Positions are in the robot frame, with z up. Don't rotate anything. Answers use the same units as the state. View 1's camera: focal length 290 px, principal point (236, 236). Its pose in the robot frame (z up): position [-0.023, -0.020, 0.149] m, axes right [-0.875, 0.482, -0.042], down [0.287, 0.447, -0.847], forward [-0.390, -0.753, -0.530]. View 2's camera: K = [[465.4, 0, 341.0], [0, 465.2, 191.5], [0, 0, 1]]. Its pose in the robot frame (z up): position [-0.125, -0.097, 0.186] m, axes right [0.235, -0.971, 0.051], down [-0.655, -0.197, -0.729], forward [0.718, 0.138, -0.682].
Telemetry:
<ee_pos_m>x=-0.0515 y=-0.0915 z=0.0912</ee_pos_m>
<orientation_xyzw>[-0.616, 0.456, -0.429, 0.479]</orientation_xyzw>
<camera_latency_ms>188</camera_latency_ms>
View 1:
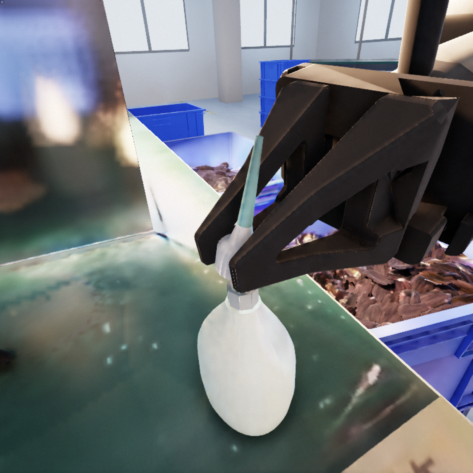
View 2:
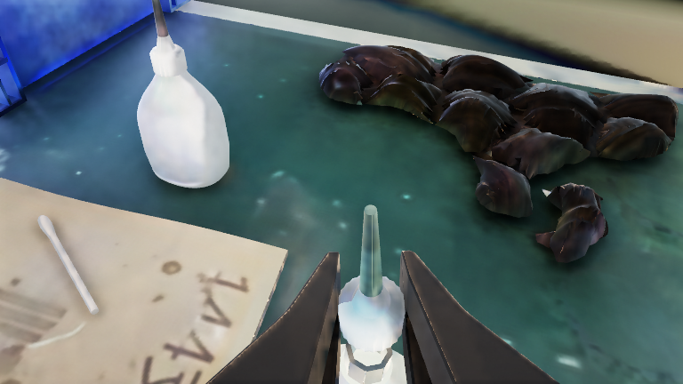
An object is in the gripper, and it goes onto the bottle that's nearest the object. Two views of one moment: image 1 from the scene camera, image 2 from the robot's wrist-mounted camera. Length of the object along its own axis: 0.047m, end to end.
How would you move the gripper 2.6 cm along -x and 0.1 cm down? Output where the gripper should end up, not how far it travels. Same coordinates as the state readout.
x=-0.0775 y=-0.0915 z=0.0902

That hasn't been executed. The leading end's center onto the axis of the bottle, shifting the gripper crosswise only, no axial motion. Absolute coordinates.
x=-0.0538 y=-0.0922 z=0.0912

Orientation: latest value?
[-0.616, 0.456, -0.429, 0.479]
